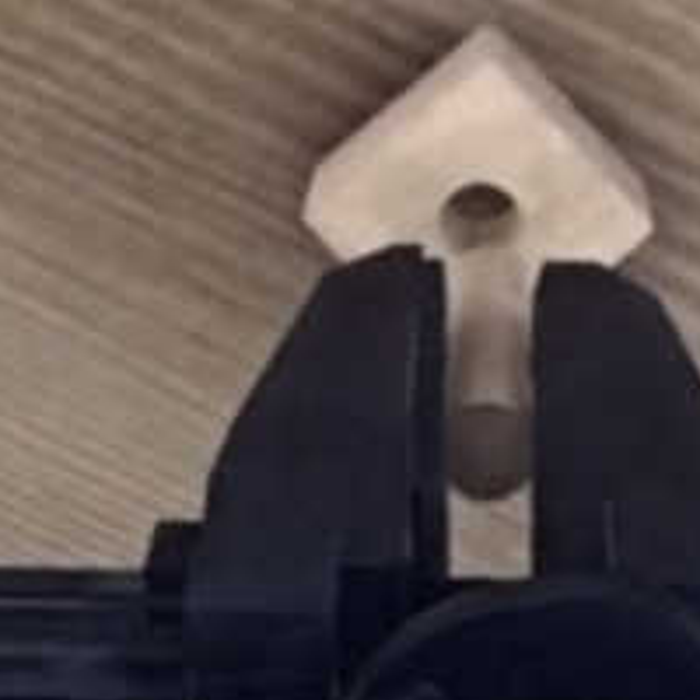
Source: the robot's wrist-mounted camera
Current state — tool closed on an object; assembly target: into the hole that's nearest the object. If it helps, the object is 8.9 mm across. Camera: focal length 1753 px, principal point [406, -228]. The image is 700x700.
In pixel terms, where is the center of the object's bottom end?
[493, 281]
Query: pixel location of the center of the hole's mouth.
[480, 224]
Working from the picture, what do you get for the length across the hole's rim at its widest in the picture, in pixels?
83
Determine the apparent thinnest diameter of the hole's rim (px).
79
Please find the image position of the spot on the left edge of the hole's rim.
[438, 224]
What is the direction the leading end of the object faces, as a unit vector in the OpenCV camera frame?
[0.06, -0.03, 1.00]
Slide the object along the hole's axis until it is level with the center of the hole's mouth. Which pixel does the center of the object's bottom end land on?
[493, 250]
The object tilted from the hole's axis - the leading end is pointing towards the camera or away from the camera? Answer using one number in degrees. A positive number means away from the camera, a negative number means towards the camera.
5
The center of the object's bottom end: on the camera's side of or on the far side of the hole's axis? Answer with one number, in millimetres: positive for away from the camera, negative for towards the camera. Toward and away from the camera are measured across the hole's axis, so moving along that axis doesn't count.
3
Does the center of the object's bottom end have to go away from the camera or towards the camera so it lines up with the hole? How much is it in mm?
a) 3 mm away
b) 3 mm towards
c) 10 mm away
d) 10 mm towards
b
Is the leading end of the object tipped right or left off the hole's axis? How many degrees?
1° right
